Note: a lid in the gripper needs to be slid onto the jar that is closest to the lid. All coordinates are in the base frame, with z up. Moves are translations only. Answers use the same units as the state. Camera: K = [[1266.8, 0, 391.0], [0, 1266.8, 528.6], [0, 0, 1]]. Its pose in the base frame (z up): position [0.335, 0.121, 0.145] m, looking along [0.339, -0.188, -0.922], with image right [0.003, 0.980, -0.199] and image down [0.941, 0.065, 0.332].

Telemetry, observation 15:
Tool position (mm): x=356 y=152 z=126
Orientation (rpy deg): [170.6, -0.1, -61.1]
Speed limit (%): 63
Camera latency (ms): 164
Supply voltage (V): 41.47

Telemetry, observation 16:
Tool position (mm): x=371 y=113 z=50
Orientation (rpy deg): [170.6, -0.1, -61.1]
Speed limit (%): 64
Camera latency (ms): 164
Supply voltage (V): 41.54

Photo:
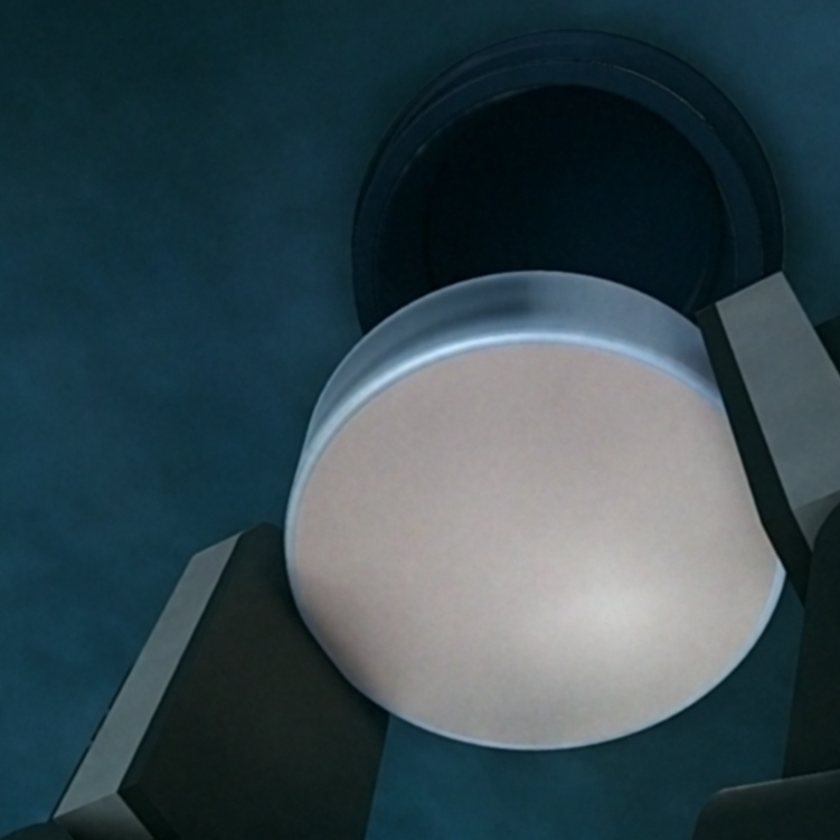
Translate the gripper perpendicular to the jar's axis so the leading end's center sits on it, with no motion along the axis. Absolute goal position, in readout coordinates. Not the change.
x=354 y=114 z=50
